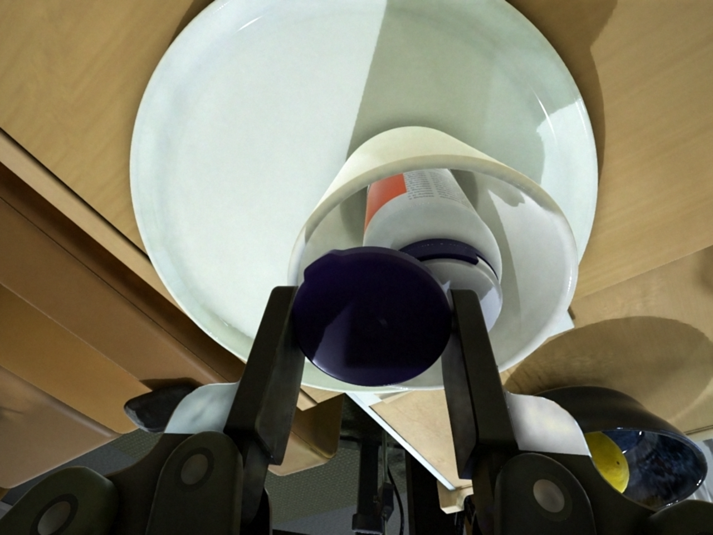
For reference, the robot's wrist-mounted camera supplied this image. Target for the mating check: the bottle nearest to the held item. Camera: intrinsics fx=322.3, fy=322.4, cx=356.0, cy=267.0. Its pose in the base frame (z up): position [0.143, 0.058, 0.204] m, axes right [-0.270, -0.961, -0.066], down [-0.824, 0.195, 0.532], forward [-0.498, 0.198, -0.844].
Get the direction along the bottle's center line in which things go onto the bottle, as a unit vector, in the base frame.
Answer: [0.00, 0.00, -1.00]
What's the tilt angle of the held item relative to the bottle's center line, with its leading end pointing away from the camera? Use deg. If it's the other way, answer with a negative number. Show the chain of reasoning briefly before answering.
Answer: Leading end at (369, 315)
10 mm back along its center line: (367, 341)
If it were straight, that would be at (367, 345)
The difference has a component of 3.9 px closer to the camera
At about 3.3 px/mm, that's 3.9 / 3.3 = 1.2 mm
Its back end leans asin(1.2 / 10) = 7° that way, so its leading end points farther from the camera
So: +7
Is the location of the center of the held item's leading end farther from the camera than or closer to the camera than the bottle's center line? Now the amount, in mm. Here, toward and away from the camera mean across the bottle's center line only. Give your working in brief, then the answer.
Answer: Leading end at (369, 315), bottle at (438, 313)
Gap along the axis ≈ 13.1 mm
Pushed straight on, it lands at (370, 285)
Its miss has a component of 33.8 px closer to the camera
Scale that way ≈ 2.74 px/mm
Offset = 33.8 / 2.74 = 12.3 mm
So: 12.3 mm closer
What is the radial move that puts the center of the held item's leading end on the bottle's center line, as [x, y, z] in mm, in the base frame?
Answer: [-14.4, -16.9, 0.0]
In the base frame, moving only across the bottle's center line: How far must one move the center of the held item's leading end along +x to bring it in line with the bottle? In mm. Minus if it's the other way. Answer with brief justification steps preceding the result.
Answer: Move right ≈ 18.5 mm, along [-0.12, -0.99, 0.00]
Move farther from the camera ≈ 12.3 mm, along [-0.99, 0.12, 0.00]
x: 18.5 × -0.12 + 12.3 × -0.99 = -14.4 mm
So: -14.4
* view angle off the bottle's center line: 41°
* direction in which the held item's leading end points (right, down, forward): [0.08, -0.43, 0.90]
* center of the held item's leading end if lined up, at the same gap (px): (445, 346)
